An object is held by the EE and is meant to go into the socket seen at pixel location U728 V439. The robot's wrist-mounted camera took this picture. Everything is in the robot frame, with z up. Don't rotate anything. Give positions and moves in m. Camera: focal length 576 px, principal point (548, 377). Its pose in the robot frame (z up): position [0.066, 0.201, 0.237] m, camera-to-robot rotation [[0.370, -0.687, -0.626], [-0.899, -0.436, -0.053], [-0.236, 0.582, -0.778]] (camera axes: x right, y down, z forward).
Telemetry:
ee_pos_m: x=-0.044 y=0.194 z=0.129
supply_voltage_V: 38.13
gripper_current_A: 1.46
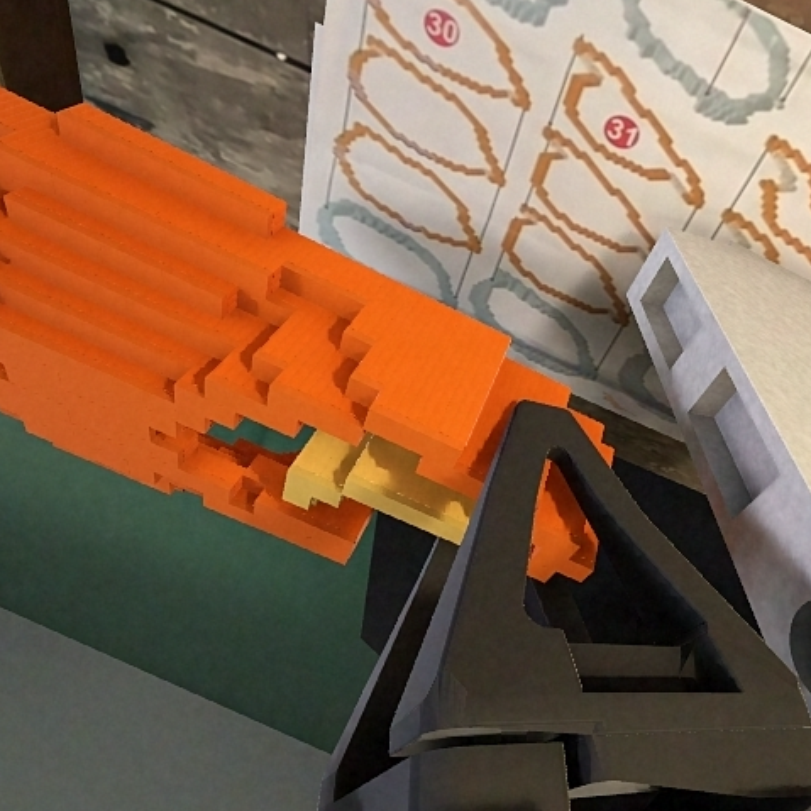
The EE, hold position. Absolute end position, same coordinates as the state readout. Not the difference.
x=-0.044 y=0.194 z=0.129
